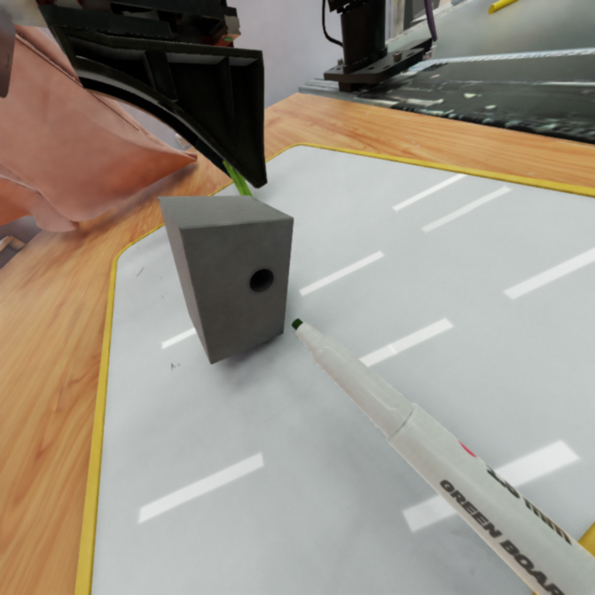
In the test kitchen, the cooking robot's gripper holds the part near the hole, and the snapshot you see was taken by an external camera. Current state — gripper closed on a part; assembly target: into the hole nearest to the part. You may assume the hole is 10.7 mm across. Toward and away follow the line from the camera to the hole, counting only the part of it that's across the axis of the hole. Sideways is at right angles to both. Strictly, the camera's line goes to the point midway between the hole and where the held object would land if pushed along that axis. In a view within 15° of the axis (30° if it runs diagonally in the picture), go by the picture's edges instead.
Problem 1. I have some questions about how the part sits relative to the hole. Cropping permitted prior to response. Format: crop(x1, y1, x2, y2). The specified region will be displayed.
crop(160, 240, 400, 480)
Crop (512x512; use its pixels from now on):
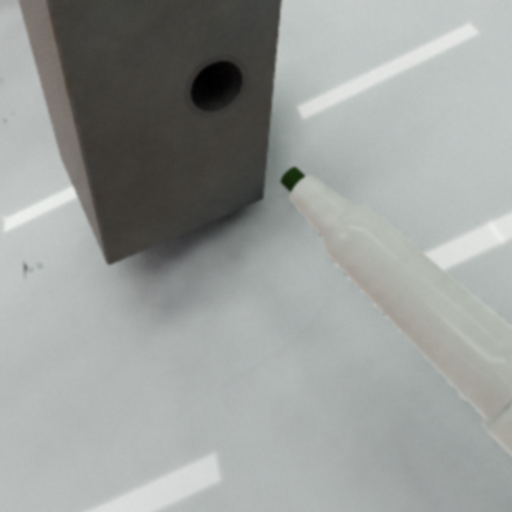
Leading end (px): (288, 175)
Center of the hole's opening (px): (217, 86)
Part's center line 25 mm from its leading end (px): (447, 323)
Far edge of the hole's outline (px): (232, 101)
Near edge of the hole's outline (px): (201, 70)
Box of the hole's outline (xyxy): [191, 61, 242, 111]
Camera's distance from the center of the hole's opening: 8.4 cm
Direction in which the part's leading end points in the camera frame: [-0.68, -0.57, 0.46]
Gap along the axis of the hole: 30 mm
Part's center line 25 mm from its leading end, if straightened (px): (437, 329)
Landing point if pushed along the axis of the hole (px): (189, 72)
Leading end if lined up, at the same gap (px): (316, 185)
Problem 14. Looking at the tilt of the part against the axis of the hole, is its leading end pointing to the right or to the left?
Left
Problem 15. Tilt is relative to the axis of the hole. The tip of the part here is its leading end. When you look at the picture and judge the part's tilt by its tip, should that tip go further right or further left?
The tip should go further right.
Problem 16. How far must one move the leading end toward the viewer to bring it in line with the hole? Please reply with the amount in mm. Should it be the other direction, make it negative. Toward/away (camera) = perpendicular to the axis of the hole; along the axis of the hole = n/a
-7
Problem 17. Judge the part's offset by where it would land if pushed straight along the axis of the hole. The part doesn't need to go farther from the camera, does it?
Yes, it does.
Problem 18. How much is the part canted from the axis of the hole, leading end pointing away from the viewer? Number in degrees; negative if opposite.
-11
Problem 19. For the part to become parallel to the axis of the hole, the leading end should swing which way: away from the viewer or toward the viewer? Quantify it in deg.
Away, 11°
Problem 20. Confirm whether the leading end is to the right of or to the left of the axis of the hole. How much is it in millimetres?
Left, 2 mm
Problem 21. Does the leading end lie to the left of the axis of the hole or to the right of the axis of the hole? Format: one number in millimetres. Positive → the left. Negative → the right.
2
